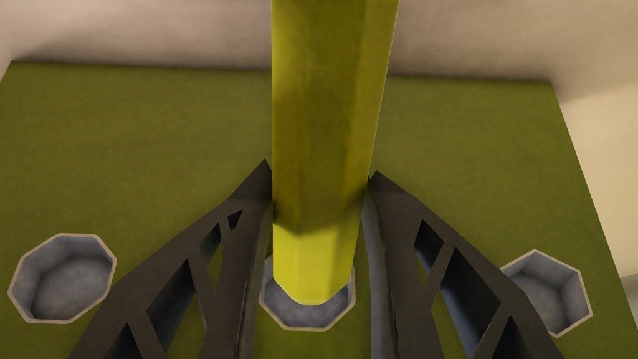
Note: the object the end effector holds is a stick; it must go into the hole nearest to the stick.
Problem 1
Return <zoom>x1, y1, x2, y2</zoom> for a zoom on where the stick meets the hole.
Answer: <zoom>120, 19, 460, 359</zoom>
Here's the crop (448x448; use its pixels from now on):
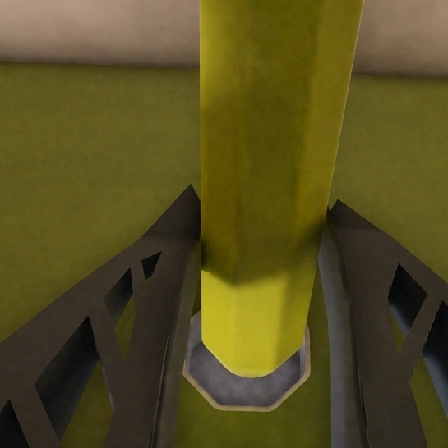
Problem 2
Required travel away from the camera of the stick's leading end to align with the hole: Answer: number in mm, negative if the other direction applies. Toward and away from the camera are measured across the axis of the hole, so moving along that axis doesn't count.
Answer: 0.2
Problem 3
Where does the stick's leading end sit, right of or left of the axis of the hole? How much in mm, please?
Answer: right, 0.8 mm
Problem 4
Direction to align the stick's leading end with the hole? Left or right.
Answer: left
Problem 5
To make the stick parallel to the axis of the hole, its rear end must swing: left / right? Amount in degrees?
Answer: left, 1°
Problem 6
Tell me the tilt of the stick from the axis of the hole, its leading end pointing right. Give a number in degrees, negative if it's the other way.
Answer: -1
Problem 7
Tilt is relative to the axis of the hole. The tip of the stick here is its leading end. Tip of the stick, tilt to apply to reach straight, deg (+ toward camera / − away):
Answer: -8°
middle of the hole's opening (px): (246,348)
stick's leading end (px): (250,348)
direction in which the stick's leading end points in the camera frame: [-0.06, 0.69, 0.72]
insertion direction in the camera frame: [-0.04, 0.59, 0.81]
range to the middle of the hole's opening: 12.9 cm
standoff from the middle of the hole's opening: 0.8 mm
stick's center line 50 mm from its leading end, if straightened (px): (261,173)
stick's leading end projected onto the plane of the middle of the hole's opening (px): (250,350)
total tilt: 8°
